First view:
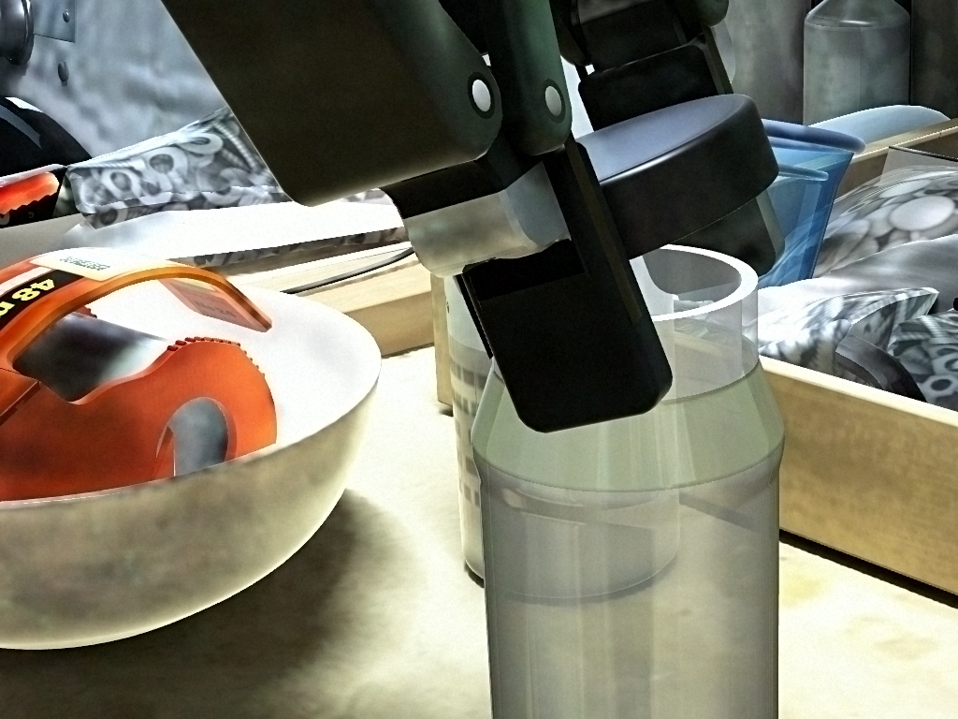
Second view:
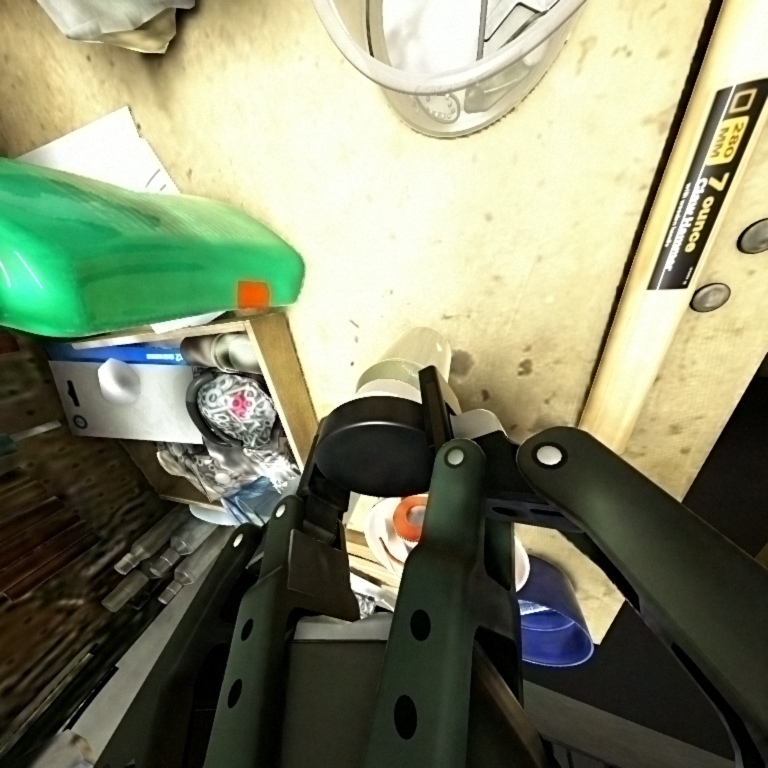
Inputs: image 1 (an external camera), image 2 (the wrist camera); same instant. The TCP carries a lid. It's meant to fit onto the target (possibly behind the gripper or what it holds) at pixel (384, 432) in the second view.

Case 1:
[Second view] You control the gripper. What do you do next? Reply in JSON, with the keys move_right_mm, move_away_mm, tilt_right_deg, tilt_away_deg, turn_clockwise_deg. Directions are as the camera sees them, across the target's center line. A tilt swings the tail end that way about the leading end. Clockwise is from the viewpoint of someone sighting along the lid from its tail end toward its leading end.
{"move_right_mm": -1.8, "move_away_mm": 4.2, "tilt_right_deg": -17, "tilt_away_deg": -10, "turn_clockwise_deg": 0}
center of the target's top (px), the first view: [622, 280]
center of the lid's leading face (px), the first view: [616, 229]
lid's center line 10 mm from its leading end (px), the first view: [592, 165]
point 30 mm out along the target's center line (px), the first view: [617, 82]
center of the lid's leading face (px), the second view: [385, 441]
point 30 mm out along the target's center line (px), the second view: [358, 486]
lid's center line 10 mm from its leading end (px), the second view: [383, 464]
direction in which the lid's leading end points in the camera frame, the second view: [0.06, -0.66, 0.75]
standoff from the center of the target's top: 9 mm
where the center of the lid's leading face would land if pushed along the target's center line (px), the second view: [391, 427]
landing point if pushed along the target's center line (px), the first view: [618, 290]
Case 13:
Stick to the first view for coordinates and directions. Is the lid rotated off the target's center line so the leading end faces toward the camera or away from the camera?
toward
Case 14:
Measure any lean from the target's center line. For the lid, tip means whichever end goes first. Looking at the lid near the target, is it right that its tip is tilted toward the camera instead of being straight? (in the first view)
Yes
